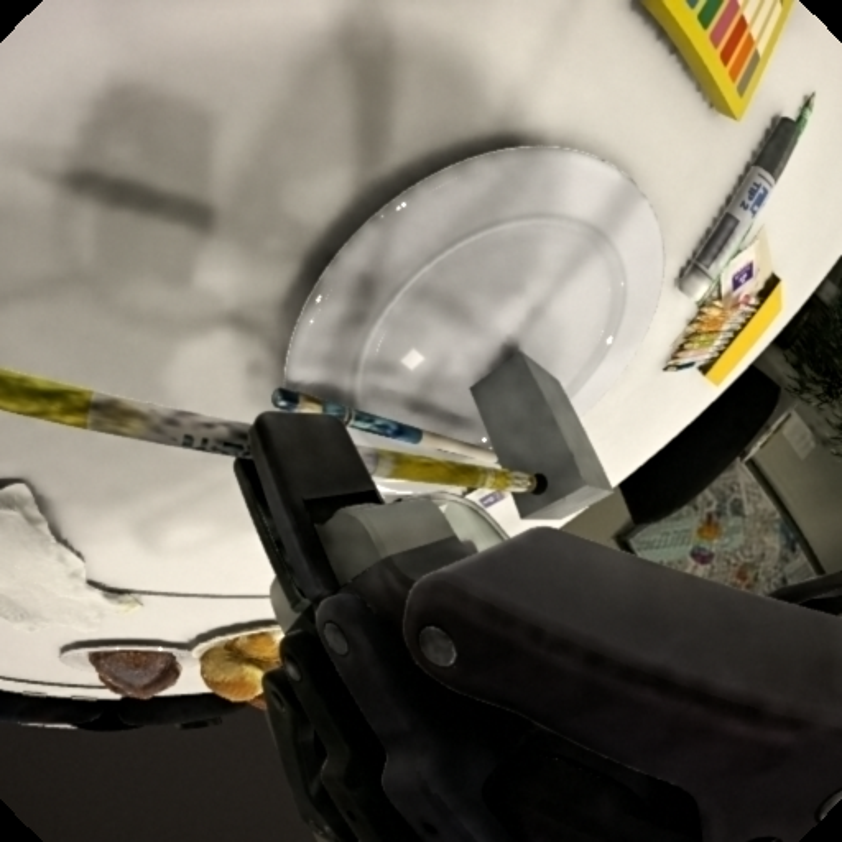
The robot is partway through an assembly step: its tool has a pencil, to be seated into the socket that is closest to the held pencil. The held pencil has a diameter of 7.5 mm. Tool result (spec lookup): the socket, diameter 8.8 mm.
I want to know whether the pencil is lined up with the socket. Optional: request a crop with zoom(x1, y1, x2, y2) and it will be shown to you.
zoom(430, 410, 600, 580)
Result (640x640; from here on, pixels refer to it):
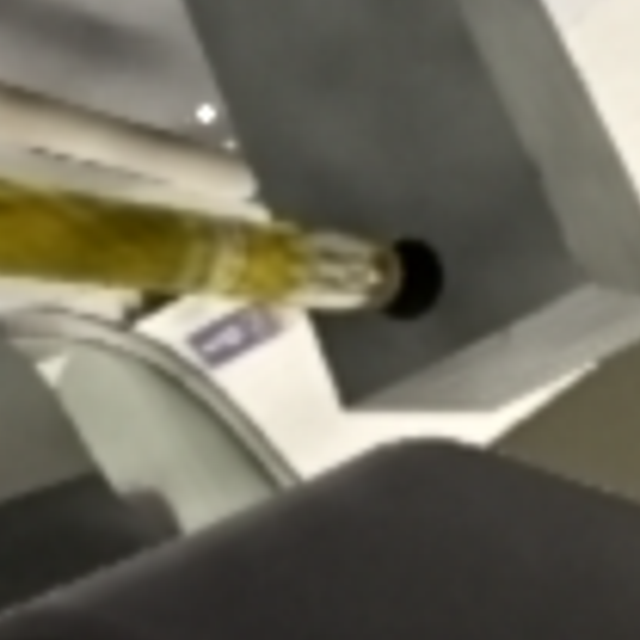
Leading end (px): (376, 275)
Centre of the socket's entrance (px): (406, 279)
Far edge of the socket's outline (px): (369, 272)
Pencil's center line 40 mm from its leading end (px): (109, 241)
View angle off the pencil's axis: 32 degrees
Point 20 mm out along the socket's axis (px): (317, 261)
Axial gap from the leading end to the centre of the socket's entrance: 8 mm
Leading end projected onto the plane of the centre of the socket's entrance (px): (408, 281)
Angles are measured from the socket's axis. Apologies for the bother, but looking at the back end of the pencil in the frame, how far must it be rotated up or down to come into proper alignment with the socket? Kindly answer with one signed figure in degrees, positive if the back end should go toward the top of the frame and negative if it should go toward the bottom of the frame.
+2°
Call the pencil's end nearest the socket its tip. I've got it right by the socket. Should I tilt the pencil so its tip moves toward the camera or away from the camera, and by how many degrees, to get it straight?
Tip away from the camera, 6°
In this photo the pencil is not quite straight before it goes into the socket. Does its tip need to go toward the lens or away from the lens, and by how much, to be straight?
Away from the lens, 6°
